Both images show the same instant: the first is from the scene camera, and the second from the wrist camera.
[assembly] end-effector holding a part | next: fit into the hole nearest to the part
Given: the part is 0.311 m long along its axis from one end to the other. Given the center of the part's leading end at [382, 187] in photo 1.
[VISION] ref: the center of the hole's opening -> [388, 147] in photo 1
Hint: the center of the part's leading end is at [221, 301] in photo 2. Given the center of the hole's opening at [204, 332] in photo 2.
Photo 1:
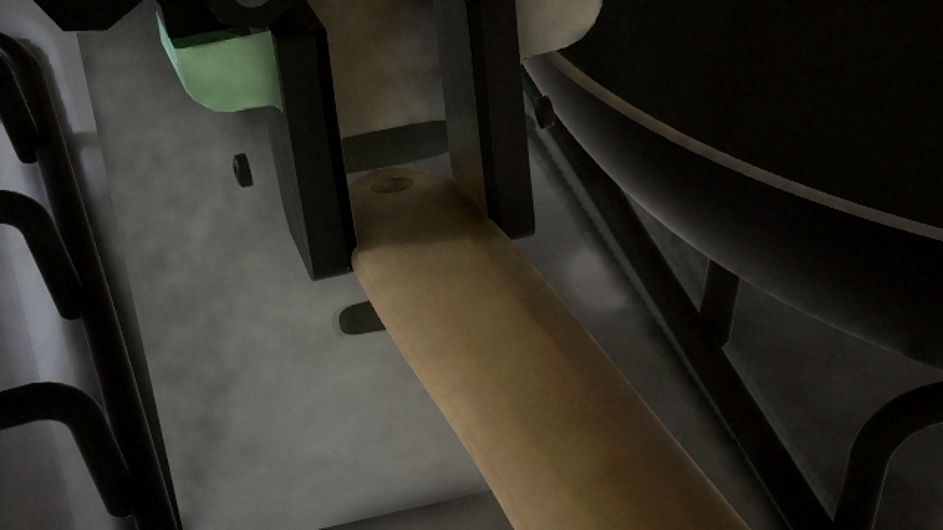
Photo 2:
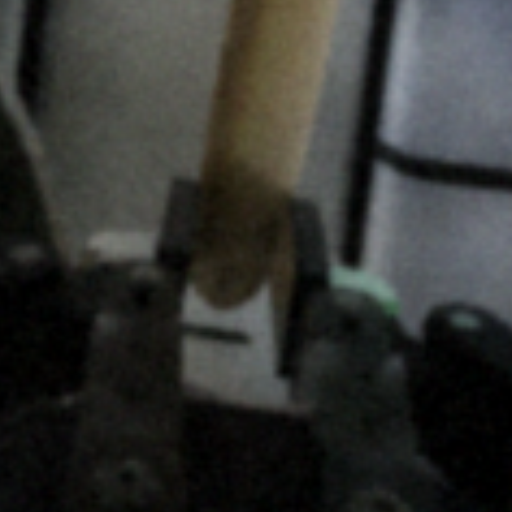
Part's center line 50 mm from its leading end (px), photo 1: [460, 289]
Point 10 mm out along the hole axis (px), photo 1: [403, 186]
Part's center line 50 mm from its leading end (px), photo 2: [259, 110]
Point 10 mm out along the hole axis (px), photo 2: [212, 289]
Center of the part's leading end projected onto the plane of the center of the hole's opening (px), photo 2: [215, 331]
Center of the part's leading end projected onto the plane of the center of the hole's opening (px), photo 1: [372, 160]
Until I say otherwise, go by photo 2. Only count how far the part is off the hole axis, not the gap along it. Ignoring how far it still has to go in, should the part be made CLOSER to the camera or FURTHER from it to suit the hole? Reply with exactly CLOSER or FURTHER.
CLOSER
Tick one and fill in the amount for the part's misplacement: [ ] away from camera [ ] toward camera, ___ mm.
Away from camera, 2 mm
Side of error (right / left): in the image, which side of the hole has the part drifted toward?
Right
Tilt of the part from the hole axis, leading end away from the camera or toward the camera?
Away
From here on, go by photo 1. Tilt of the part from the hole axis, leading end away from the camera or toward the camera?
Away
